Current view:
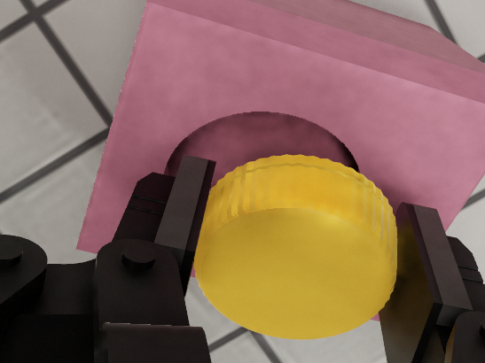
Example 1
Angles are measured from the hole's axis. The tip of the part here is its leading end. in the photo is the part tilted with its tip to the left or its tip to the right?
right
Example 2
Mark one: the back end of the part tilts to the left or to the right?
left
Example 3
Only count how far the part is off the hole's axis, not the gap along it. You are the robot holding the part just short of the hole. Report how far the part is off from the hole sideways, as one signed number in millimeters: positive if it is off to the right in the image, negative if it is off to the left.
+7.3 mm
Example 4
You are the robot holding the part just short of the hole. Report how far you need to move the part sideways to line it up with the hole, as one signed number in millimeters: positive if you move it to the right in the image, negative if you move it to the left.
-7.3 mm
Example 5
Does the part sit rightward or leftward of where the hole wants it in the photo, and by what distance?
Rightward, 7.3 mm
